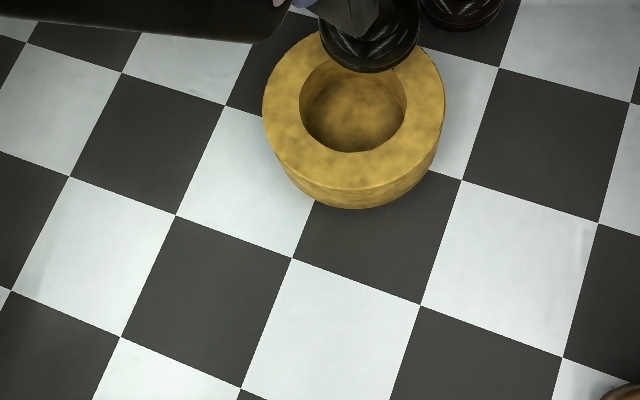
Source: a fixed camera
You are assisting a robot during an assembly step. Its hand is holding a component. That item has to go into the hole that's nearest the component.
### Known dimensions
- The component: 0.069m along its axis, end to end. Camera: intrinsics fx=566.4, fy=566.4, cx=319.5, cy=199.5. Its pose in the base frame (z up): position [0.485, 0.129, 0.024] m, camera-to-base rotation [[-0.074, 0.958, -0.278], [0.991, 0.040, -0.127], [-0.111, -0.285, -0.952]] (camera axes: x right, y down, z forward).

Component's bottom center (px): (369, 28)
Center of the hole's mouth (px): (352, 102)
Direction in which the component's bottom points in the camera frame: [0.09, 0.21, 0.97]
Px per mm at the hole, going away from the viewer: 3.2
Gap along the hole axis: 2.1 mm
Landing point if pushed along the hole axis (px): (369, 33)
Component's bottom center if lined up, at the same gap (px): (351, 98)
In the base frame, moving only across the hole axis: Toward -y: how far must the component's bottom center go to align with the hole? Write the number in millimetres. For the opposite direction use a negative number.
3.7
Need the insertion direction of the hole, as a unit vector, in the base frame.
[0.00, 0.00, -1.00]
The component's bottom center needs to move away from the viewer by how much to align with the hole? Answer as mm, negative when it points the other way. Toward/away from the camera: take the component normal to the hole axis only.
-21.4
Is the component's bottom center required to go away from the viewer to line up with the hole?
No
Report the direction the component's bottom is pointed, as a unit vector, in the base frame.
[-0.08, -0.02, -1.00]
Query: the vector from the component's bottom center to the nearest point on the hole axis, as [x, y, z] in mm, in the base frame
[22.0, -3.7, 0.0]
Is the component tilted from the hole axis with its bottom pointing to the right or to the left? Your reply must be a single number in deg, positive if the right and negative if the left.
-1
